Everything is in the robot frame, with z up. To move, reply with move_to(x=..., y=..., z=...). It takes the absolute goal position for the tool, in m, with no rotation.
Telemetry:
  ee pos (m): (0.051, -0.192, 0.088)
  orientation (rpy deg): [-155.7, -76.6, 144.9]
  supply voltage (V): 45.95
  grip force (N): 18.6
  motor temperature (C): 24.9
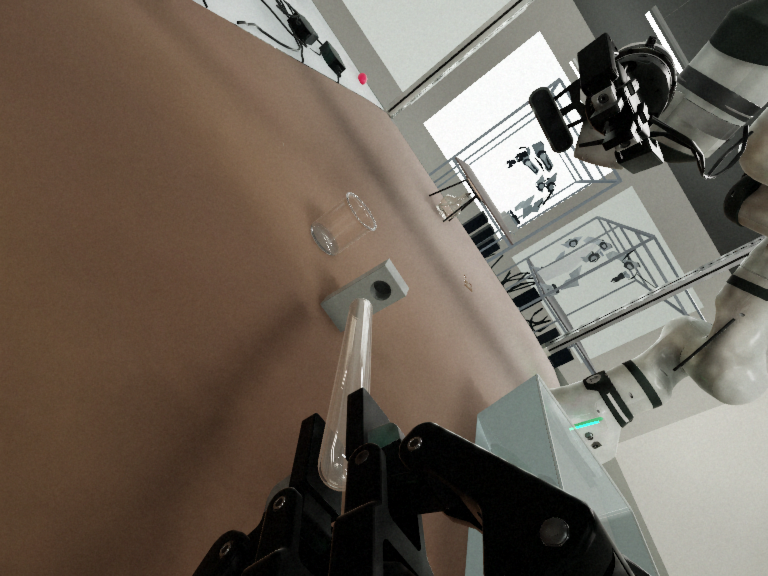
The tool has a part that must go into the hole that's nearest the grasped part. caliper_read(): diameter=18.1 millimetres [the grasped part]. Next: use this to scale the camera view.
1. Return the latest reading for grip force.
18.6 N

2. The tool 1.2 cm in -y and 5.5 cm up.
move_to(x=0.051, y=-0.204, z=0.143)
